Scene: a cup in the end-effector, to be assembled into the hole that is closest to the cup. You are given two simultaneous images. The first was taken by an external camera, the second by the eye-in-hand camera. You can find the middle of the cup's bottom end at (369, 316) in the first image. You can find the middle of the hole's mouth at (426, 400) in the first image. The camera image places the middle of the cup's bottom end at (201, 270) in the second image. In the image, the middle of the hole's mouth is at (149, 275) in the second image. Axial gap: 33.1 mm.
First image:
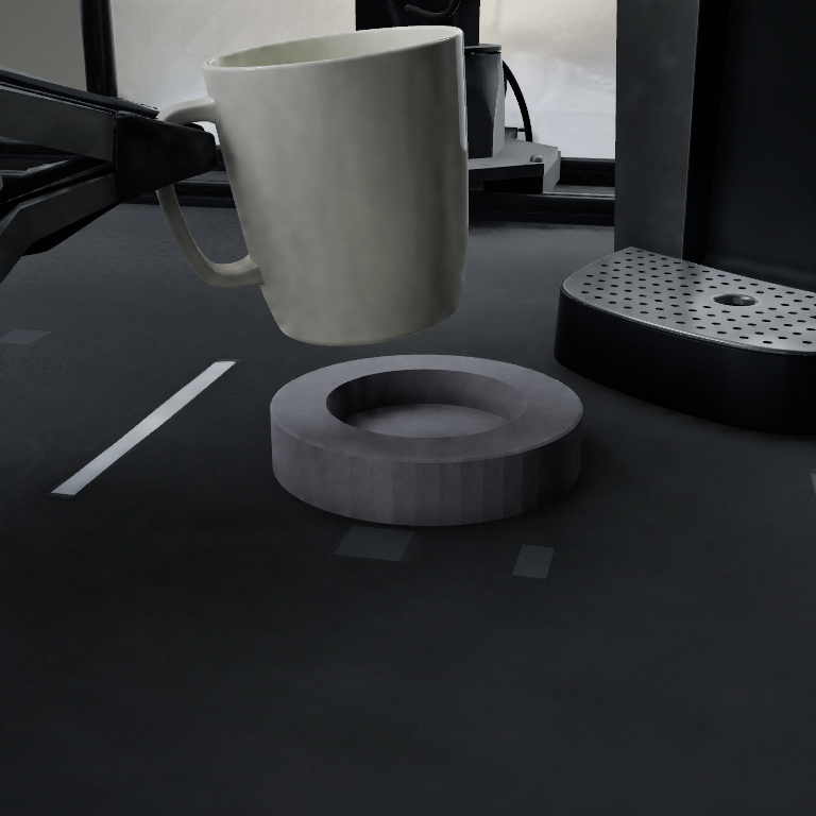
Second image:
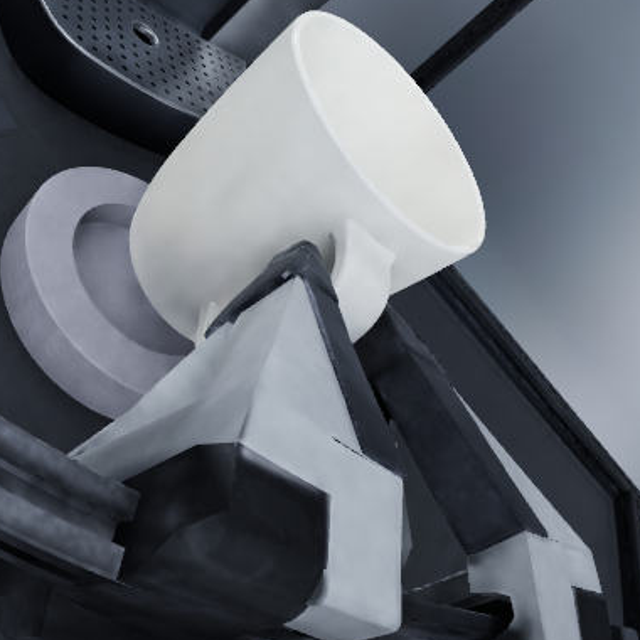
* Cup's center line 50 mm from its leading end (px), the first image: (348, 166)
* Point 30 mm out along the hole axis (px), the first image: (426, 317)
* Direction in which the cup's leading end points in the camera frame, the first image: [0.12, 0.91, 0.39]
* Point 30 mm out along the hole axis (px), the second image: (196, 232)
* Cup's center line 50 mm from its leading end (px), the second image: (304, 194)
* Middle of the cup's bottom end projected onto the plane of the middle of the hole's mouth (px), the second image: (146, 317)
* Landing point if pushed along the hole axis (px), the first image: (370, 409)

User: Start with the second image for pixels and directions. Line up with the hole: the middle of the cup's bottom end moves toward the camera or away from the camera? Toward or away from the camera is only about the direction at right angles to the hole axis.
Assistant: Away

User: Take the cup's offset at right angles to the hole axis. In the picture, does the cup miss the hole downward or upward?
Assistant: It misses downward in the picture.

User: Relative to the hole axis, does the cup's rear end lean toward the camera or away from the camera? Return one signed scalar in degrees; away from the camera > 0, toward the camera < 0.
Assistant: -6.5

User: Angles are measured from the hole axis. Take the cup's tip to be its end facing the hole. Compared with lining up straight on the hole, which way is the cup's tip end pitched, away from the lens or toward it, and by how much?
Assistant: Away from the lens, 6.5°

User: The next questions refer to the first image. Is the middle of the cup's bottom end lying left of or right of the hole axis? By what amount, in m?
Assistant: Left, 0.019 m

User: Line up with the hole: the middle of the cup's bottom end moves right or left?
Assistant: Right

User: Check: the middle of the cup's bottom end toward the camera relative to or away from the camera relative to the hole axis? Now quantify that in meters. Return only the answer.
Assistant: Toward, 0.009 m
